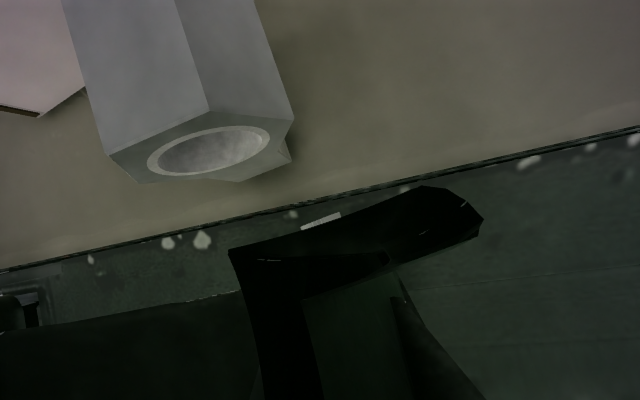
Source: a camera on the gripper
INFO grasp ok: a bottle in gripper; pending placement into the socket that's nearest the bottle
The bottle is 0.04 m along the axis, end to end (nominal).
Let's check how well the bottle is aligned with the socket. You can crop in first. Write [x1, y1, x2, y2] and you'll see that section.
[140, 20, 490, 370]
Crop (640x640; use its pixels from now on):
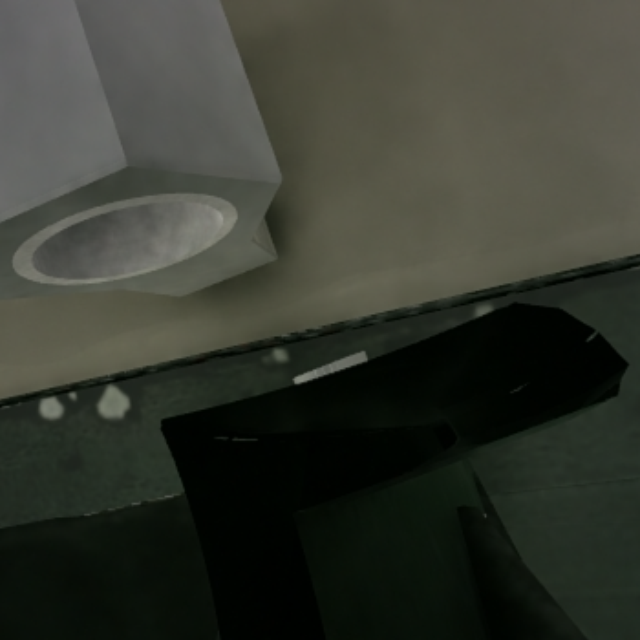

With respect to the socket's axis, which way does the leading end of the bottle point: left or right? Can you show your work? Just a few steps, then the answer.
Leading end at (328, 364)
10 mm back along its center line: (352, 425)
If it were straight, that would be at (350, 426)
The difference has a component of 2.2 px right
At about 6.46 px/mm, that's 2.2 / 6.46 = 0.3 mm
Its back end leans asin(0.3 / 10) = 2° that way, so its leading end points left
Answer: left

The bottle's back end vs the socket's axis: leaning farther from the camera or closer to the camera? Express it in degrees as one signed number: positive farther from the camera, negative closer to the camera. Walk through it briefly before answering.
Leading end at (328, 364)
10 mm back along its center line: (352, 425)
If it were straight, that would be at (350, 426)
The difference has a component of 0.1 px closer to the camera
At about 1.1 px/mm, that's 0.1 / 1.1 = 0.1 mm
Its back end leans asin(0.1 / 10) = 1° that way, so its leading end points farther from the camera
Answer: -1

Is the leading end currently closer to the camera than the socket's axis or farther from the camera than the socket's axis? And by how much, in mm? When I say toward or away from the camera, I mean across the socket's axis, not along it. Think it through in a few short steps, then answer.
Leading end at (328, 364), socket at (133, 244)
Gap along the axis ≈ 23.0 mm
Pushed straight in, it lands at (281, 228)
Its miss has a component of 26.3 px farther from the camera
Scale that way ≈ 2.22 px/mm
Offset = 26.3 / 2.22 = 11.8 mm
Answer: 11.8 mm farther

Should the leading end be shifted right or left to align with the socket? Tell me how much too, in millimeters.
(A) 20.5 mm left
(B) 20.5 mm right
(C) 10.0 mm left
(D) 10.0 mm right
A

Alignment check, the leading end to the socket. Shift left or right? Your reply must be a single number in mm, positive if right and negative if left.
-20.5
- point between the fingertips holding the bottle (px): (361, 439)
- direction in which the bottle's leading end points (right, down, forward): [-0.36, -0.93, 0.08]
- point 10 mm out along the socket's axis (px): (156, 316)
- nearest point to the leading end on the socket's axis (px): (187, 412)
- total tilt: 2 deg
